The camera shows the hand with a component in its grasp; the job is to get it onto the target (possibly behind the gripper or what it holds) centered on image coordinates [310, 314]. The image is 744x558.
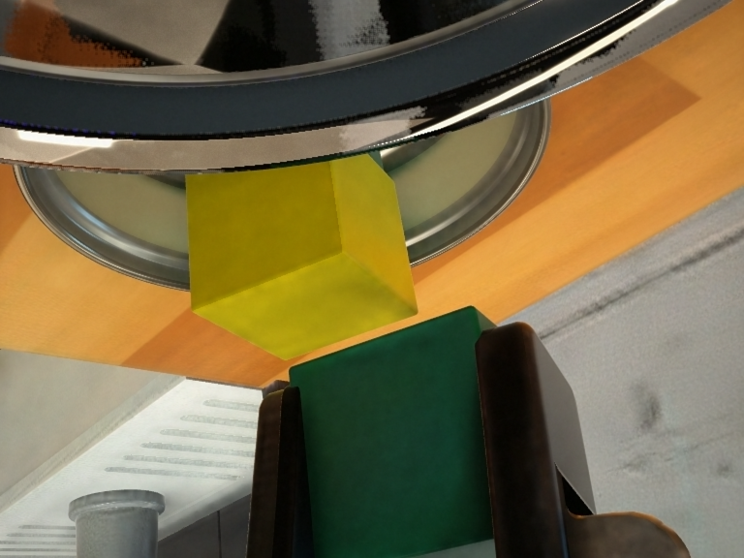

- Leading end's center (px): (419, 363)
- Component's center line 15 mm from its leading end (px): (437, 461)
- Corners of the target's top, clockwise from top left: (187, 312), (343, 252), (421, 315), (283, 362)
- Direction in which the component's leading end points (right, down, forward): [-0.14, -0.88, 0.45]
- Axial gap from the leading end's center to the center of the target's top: 17 mm
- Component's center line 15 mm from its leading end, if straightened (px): (437, 460)
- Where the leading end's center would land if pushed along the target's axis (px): (402, 266)
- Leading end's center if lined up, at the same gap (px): (321, 405)
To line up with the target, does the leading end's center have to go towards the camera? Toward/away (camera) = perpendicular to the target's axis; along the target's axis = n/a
No
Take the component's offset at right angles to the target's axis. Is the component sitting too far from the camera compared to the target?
No
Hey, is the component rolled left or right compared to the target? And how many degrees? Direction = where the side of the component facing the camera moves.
1 deg left
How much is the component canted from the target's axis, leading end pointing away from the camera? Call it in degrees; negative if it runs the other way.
-1
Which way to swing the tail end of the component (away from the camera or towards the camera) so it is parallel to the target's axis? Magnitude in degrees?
1 deg towards
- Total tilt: 1 deg
